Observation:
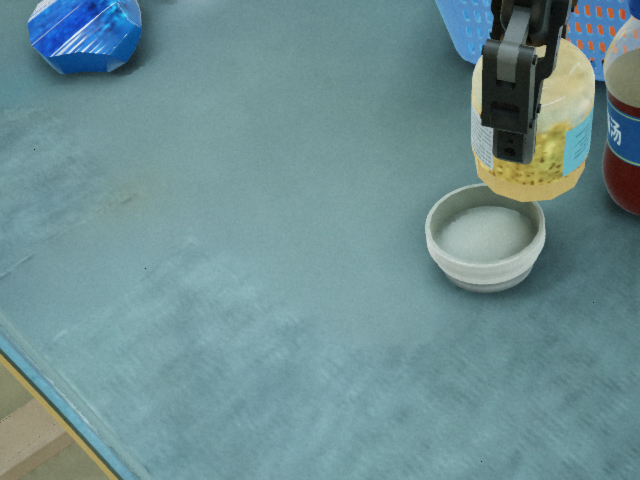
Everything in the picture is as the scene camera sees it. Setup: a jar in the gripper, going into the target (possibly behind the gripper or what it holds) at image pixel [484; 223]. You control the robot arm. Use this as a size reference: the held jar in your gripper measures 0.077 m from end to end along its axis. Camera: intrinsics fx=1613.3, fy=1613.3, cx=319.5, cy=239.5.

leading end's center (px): (529, 161)
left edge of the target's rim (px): (429, 227)
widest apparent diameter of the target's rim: 110 px
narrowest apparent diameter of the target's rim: 76 px
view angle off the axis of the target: 46°
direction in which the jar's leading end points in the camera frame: [0.06, 0.66, 0.75]
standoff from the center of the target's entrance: 32 mm
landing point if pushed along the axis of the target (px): (531, 202)
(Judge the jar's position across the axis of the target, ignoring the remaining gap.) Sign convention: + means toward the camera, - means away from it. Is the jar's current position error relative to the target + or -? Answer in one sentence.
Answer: The error is -.
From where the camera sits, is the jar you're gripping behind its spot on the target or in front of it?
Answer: Behind
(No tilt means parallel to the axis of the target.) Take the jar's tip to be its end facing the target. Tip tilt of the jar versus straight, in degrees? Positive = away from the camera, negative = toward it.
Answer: +4°
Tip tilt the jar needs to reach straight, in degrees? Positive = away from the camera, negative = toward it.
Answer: -4°
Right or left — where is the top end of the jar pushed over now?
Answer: It is pushed over to the right.
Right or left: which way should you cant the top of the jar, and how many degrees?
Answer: Left, 4 degrees
